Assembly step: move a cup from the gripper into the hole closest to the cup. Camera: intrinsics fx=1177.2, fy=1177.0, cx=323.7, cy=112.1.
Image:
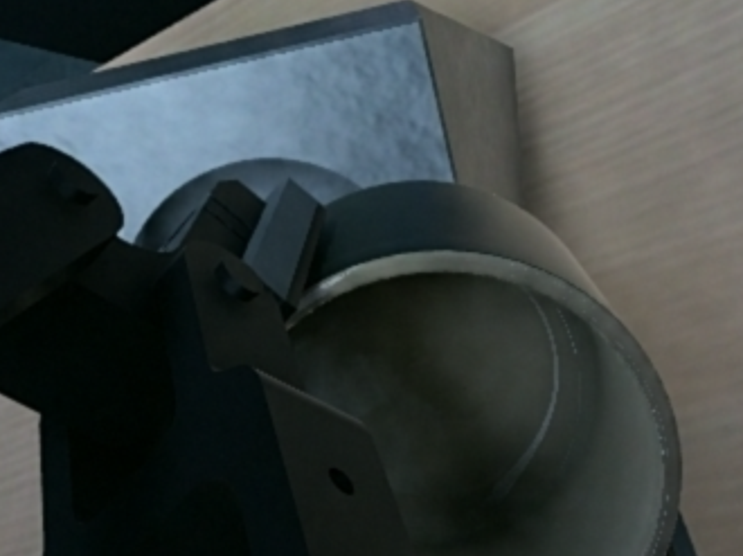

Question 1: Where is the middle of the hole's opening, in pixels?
(271, 305)

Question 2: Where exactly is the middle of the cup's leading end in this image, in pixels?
(418, 359)

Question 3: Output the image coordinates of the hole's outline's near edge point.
(270, 157)

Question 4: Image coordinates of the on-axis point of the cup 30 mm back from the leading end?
(433, 450)

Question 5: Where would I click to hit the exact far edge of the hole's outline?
(272, 447)

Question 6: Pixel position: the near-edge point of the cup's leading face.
(420, 178)

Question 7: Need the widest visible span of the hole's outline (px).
303 px

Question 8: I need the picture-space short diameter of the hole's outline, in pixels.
287 px

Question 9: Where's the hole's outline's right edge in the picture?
(423, 306)

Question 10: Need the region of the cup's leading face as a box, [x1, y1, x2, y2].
[234, 179, 603, 529]

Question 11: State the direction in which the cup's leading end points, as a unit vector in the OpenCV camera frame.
[0.01, -0.17, 0.98]

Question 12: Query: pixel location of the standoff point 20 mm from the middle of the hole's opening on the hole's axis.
(265, 344)

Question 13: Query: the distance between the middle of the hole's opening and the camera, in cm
22.9 cm

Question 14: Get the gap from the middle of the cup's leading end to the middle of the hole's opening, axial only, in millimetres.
50 mm

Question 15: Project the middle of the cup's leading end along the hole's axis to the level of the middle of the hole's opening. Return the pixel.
(400, 259)

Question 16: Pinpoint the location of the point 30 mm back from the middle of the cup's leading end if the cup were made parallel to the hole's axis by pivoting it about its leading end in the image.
(434, 451)

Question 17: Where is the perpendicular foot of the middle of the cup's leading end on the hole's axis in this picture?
(253, 417)

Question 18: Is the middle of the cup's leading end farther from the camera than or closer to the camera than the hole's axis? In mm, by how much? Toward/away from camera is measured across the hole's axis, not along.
closer, 9 mm

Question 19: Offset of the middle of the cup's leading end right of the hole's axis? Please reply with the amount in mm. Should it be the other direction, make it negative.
25
